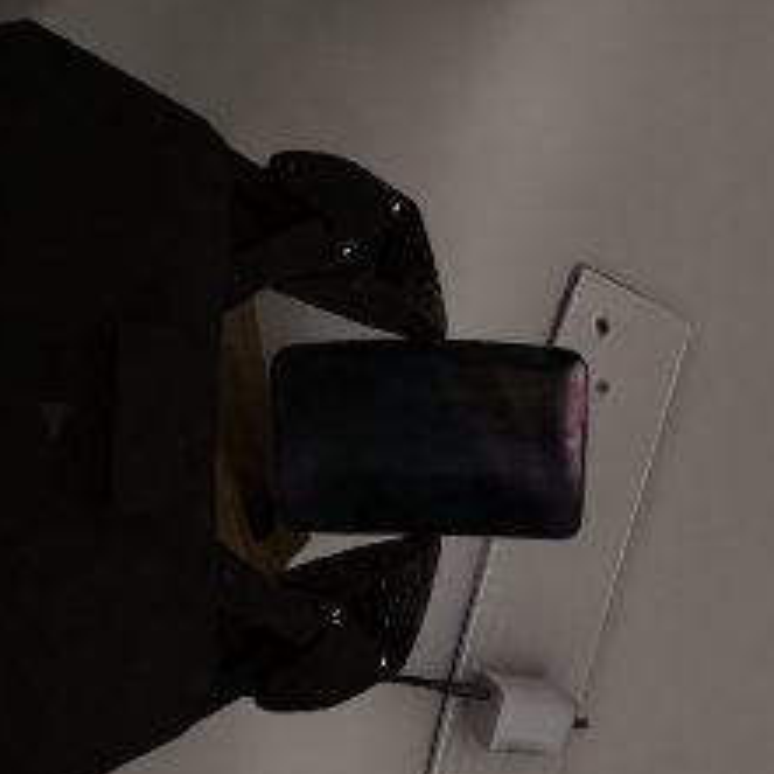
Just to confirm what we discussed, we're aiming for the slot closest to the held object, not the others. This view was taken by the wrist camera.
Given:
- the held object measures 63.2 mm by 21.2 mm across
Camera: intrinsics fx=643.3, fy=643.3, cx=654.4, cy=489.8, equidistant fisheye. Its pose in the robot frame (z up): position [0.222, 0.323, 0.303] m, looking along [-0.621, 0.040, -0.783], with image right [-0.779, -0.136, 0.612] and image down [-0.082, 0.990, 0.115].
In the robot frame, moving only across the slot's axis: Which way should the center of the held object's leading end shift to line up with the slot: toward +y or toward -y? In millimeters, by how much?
1 mm -y
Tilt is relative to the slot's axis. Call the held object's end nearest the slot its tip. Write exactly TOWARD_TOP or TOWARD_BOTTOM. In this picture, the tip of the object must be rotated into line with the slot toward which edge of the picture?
TOWARD_BOTTOM
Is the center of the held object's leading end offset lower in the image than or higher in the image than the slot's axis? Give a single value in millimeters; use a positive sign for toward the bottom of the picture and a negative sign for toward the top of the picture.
+1
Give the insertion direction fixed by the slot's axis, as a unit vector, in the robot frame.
[0.83, 0.33, -0.45]
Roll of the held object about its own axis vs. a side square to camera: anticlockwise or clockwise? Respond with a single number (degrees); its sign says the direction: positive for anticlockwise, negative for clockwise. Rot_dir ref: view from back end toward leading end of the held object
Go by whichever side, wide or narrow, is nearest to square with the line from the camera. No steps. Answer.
+10.1
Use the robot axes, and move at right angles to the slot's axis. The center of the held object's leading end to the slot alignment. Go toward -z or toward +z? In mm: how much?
Can't tell exactly from this view: somewhere between 7 mm -z and 6 mm +z. I'd look again from closer, or from another side.
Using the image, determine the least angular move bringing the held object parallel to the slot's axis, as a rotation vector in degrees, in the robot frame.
[7, 0, 12]
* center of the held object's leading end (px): x=275, y=435
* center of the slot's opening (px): x=241, y=442
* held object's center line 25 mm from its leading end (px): x=343, y=436
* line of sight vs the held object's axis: 65.8°
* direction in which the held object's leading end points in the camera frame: [-0.99, -0.03, -0.17]
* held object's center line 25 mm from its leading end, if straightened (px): x=342, y=418
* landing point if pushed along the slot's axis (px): x=242, y=444
